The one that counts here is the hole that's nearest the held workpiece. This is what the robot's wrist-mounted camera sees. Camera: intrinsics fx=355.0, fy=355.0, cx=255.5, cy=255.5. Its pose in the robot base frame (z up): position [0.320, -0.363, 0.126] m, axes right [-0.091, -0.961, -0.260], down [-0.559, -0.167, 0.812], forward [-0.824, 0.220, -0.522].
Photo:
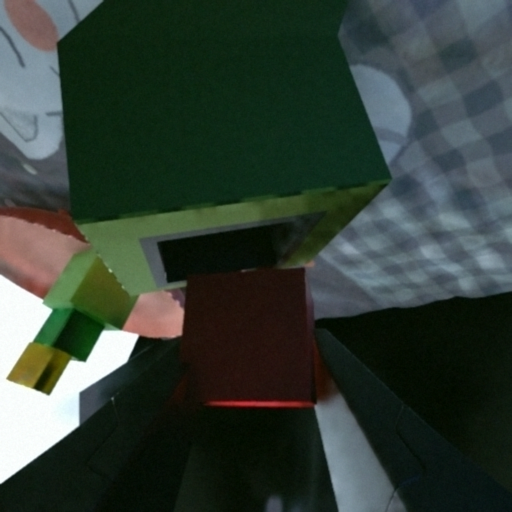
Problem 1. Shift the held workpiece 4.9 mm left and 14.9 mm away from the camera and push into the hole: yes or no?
No. That move goes the wrong way. Tilt the held workpiece's rear end 14° right and 8° away from the camera, pivoting on its leading end. Twist it 22° clockwise, as seen from its rear end. Shift the held workpiece 4.9 mm left and 14.9 mm towards the camera. Then push it straight in.
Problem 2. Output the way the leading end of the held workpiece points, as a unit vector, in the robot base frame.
[0.17, 0.23, -0.96]
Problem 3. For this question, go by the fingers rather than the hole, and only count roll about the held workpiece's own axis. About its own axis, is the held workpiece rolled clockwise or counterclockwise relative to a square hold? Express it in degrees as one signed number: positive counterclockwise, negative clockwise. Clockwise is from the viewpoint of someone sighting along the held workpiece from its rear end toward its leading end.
11
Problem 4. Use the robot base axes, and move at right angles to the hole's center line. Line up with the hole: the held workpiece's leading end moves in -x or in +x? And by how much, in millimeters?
14.2 mm +x
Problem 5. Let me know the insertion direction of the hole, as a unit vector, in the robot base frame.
[0.31, 0.44, -0.85]
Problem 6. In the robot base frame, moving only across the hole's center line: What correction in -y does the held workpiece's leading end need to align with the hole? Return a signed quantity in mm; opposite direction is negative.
-2.2
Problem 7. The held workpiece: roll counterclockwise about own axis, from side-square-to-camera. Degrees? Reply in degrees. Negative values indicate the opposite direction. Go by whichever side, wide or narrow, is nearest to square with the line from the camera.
13
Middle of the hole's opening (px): (229, 255)
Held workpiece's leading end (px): (256, 290)
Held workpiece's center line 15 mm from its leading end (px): (256, 344)
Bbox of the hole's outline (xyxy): [156, 218, 310, 283]
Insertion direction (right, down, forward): [-0.23, -0.93, 0.28]
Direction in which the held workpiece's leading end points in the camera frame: [0.01, -0.91, 0.41]
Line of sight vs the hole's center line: 73°
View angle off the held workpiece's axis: 71°
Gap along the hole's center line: 7.3 mm
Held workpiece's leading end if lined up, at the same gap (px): (235, 283)
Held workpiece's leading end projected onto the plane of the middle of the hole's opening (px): (251, 266)
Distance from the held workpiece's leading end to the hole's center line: 15.7 mm
